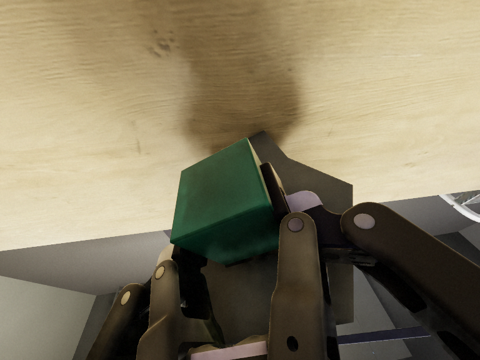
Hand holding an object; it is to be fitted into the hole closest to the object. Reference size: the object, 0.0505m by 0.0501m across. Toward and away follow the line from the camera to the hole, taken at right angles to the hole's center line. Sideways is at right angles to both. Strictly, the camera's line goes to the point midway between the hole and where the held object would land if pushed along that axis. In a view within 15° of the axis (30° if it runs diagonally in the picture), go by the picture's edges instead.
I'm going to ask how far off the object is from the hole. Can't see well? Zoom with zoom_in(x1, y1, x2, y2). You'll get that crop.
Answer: zoom_in(160, 130, 350, 320)
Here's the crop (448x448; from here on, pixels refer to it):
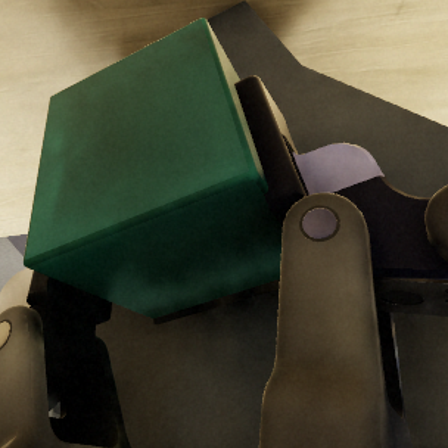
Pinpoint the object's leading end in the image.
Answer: (214, 213)
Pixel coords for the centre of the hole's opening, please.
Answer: (217, 216)
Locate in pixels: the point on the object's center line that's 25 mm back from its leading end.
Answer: (177, 176)
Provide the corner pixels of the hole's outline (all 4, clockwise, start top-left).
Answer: (143, 177), (270, 124), (328, 273), (153, 327)
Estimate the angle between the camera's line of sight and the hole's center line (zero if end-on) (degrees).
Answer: 32
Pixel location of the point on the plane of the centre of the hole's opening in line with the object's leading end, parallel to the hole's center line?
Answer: (225, 224)
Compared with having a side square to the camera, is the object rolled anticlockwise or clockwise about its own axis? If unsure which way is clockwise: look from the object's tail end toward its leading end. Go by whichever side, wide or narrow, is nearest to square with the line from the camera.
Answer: Clockwise
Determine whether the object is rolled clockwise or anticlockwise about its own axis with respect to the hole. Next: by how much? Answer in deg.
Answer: 1 degree anticlockwise
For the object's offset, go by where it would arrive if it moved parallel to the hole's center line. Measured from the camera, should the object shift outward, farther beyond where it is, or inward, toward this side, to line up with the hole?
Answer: Outward
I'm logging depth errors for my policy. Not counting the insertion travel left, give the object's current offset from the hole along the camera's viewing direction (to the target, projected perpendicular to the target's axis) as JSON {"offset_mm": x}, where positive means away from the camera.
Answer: {"offset_mm": -4.3}
